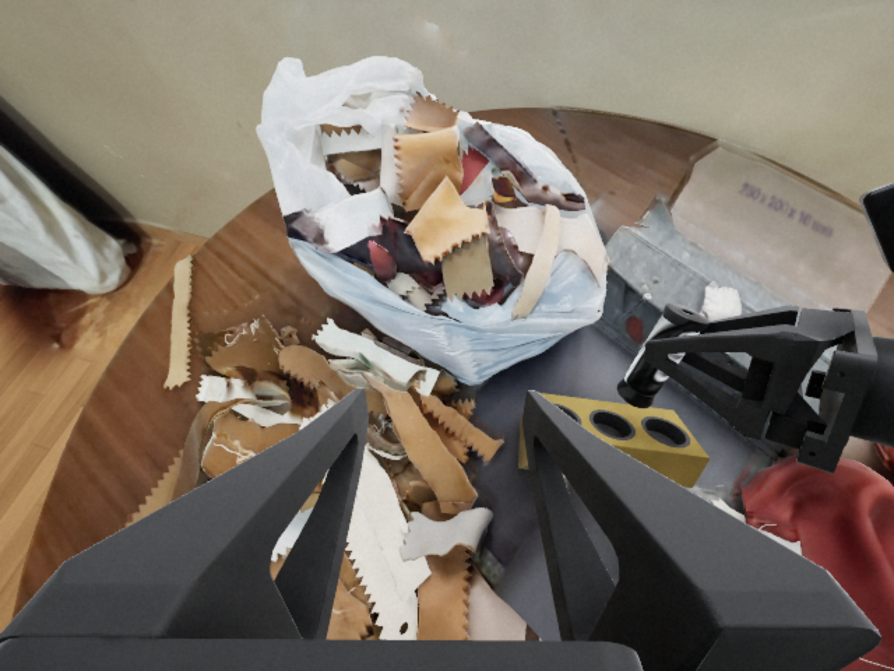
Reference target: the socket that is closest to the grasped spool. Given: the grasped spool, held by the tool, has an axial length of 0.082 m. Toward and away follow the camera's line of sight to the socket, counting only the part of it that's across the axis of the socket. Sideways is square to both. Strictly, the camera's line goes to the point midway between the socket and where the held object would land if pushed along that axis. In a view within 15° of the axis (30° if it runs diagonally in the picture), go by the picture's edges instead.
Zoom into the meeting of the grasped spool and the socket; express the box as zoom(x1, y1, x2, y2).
zoom(530, 230, 740, 440)
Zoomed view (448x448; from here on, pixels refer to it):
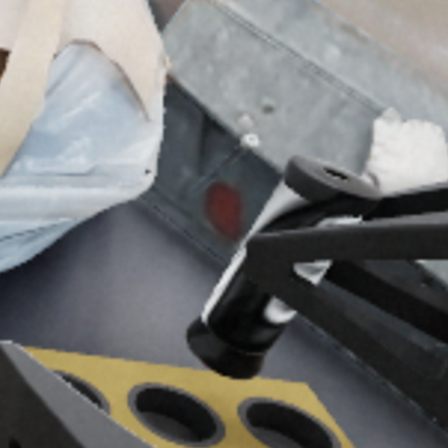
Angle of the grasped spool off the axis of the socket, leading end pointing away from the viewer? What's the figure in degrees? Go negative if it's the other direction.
2
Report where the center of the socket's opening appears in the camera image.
(174, 413)
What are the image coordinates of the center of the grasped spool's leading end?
(220, 354)
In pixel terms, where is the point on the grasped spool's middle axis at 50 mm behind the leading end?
(287, 251)
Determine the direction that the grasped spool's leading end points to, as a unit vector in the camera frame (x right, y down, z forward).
[-0.19, 0.82, 0.54]
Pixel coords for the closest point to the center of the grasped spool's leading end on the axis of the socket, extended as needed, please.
(199, 352)
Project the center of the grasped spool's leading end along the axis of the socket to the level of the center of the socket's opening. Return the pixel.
(194, 415)
